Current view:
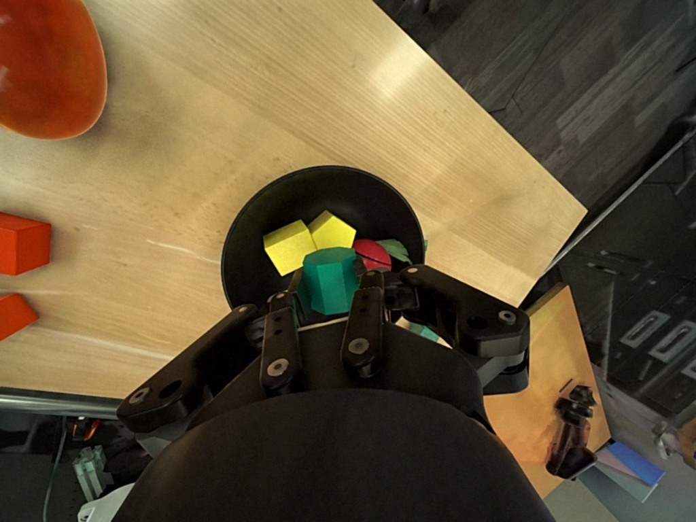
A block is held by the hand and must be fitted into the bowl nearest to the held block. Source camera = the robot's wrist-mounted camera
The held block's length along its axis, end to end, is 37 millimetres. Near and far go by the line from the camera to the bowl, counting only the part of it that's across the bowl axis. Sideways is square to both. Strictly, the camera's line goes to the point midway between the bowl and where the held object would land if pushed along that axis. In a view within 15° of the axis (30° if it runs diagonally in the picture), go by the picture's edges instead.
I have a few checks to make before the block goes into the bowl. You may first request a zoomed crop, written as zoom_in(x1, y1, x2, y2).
zoom_in(160, 120, 490, 450)
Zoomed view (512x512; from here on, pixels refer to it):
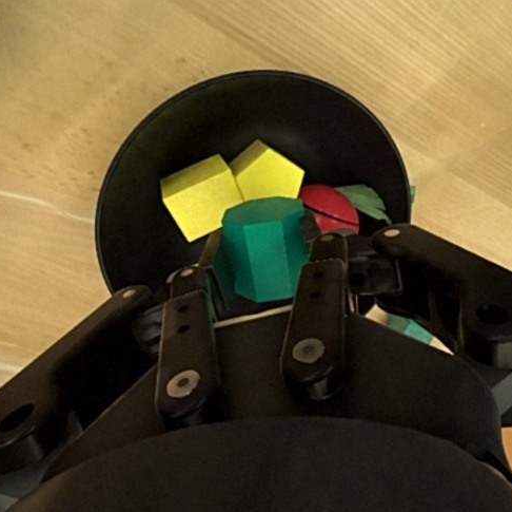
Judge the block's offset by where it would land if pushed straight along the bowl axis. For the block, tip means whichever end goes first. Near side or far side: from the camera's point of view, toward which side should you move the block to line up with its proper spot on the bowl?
Far side
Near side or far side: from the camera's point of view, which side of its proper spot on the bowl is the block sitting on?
Near side
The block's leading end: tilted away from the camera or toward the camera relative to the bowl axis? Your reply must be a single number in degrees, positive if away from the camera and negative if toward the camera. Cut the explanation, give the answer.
5.5
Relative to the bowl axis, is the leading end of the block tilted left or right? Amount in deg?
9.9° right
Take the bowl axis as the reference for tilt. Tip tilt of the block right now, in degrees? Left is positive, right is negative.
-9.9°
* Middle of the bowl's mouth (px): (270, 239)
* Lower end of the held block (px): (268, 231)
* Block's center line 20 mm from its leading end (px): (268, 246)
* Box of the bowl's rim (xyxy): [101, 76, 405, 362]
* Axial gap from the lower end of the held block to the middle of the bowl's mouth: 4.2 mm
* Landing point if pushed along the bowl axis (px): (267, 228)
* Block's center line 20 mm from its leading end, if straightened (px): (277, 247)
